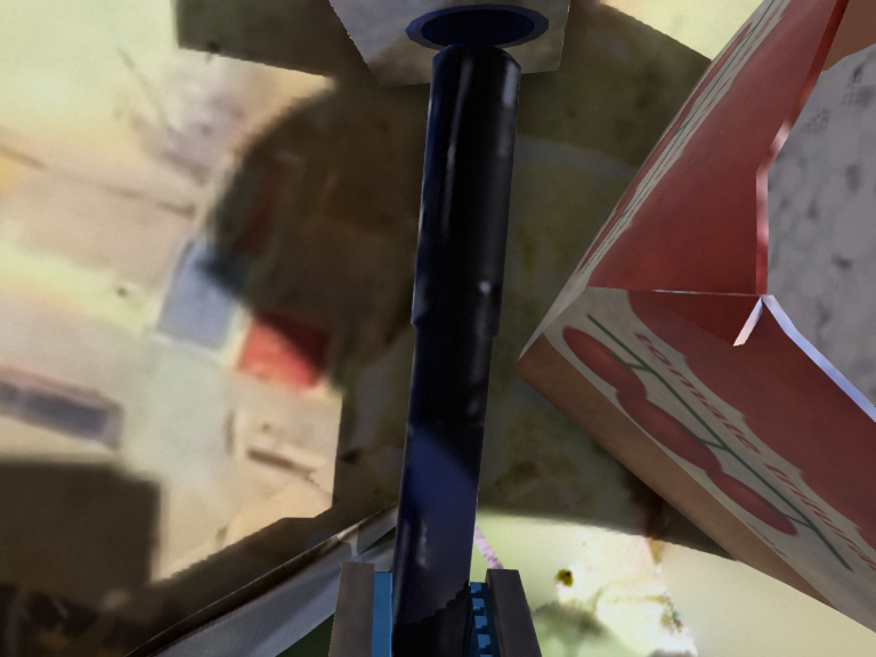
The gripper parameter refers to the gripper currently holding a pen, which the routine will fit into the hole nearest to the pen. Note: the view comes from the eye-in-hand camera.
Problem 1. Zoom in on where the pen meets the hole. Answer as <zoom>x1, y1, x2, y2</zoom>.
<zoom>290, 0, 740, 450</zoom>
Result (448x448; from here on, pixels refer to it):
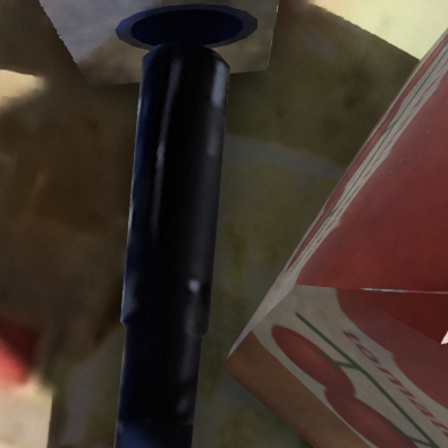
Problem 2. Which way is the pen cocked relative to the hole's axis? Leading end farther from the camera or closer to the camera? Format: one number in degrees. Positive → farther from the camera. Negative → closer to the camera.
+1
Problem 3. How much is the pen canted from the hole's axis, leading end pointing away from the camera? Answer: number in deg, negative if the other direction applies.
+1
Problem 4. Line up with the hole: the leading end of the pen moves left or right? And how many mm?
0 mm
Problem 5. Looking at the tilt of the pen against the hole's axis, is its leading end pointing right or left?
Right
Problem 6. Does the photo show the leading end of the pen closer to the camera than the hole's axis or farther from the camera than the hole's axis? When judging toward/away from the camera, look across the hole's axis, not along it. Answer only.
Farther
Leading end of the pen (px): [186, 52]
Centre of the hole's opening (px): [186, 29]
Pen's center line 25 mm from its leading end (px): [174, 187]
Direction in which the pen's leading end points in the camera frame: [0.09, -1.00, 0.00]
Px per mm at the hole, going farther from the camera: 2.4
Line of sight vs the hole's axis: 67°
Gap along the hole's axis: 2 mm
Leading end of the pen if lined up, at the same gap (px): [187, 38]
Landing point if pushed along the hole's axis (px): [186, 44]
